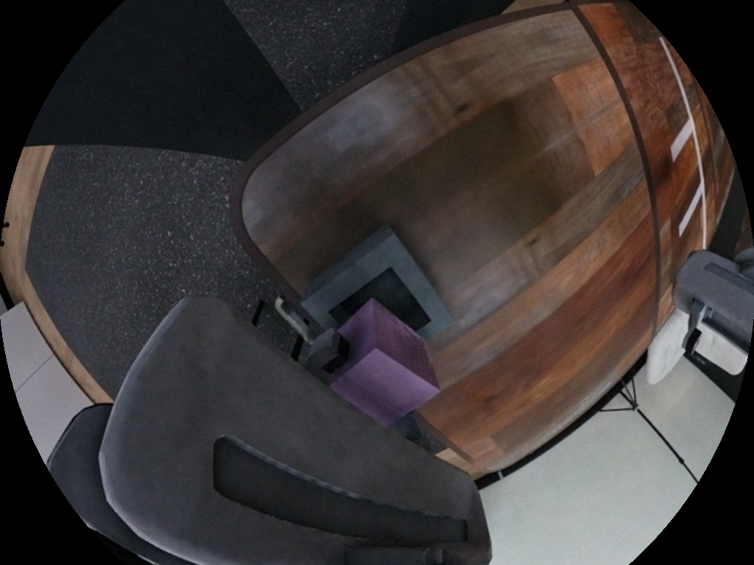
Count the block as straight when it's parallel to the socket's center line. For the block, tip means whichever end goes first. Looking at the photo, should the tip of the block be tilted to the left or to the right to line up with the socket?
To the left.

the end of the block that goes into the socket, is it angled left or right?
right

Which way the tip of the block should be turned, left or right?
It should be turned to the left.

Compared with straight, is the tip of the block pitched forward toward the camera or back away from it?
The tip is pitched forward toward the camera.

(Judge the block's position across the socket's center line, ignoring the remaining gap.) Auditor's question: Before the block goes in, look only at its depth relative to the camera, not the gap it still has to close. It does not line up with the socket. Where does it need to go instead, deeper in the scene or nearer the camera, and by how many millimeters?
Nearer the camera, 15.4 mm

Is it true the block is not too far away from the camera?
No

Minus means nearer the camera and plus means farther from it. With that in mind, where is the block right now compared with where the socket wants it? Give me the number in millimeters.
+15.4 mm

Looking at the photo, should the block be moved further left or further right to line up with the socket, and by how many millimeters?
Further right, 8.3 mm

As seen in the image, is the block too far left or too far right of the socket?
Too far left

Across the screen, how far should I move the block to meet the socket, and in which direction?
8.3 mm to the right

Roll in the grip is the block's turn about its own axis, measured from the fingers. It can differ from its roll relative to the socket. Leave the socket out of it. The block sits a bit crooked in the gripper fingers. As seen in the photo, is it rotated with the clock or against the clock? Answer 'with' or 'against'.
against

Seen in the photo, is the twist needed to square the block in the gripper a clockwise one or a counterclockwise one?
It's a clockwise twist.

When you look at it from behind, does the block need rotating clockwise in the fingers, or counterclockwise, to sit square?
clockwise

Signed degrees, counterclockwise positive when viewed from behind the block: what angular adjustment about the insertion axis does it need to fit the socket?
-11
